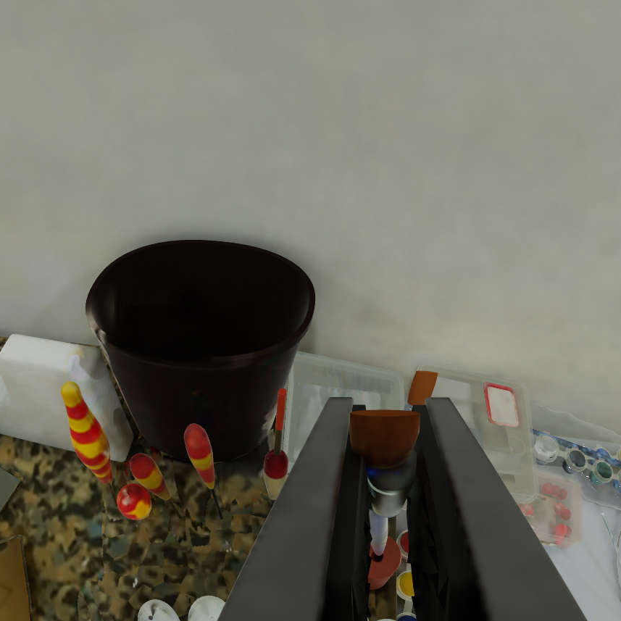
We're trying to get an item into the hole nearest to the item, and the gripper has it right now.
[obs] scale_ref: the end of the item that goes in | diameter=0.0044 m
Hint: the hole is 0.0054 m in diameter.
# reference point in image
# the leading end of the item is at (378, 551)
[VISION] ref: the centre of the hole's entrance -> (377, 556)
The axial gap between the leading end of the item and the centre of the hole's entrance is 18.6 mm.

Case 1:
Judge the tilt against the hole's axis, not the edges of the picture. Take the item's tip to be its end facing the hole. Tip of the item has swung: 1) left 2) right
1

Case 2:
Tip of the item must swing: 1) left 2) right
2

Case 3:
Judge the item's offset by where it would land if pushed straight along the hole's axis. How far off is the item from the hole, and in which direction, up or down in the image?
1.6 mm up

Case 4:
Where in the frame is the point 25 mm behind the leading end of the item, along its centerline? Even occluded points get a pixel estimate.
(378, 545)

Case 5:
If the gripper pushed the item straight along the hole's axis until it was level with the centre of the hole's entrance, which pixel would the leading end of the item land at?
(381, 552)

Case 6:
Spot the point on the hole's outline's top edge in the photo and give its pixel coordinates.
(377, 550)

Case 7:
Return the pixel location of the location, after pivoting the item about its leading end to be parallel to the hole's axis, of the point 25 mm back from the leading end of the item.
(374, 550)

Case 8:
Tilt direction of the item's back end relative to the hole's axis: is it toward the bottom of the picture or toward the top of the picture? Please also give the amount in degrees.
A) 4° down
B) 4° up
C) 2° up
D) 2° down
B

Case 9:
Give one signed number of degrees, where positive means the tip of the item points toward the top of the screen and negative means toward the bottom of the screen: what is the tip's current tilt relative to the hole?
-4

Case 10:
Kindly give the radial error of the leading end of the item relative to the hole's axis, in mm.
2.5
